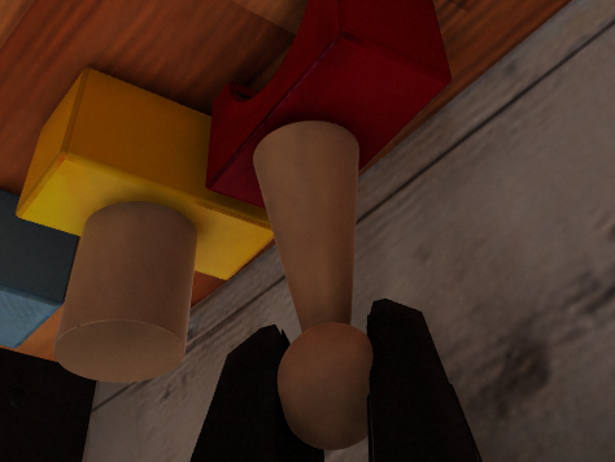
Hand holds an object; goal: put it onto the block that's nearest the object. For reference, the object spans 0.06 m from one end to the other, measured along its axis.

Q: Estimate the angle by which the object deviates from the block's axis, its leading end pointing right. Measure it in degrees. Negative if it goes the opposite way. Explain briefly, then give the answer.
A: Leading end at (306, 154)
50 mm back along its center line: (332, 382)
If it were straight, that would be at (314, 381)
The difference has a component of 17.9 px right
At about 5.64 px/mm, that's 17.9 / 5.64 = 3.2 mm
Its tail end leans asin(3.2 / 50) = 4° that way, so its leading end points left
Answer: -4
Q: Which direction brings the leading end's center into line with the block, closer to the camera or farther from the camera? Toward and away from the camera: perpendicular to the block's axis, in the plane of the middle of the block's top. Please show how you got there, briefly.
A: Leading end at (306, 154), block at (322, 139)
Gap along the axis ≈ 2.3 mm
Pushed straight on, it lands at (306, 146)
Its miss has a component of 5.5 px farther from the camera
Scale that way ≈ 2.81 px/mm
Offset = 5.5 / 2.81 = 2.0 mm
Answer: closer
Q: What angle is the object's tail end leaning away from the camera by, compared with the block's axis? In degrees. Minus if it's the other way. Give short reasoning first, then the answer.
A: If it were straight, the object would be seen about 51° from end-on
It's seen about 53° from end-on
Its tail end leans 53 - 51 = 2° farther from the camera, so its leading end points closer to the camera
Answer: 2
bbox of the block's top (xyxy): [202, 31, 454, 225]
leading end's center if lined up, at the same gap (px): (323, 147)
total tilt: 4 degrees
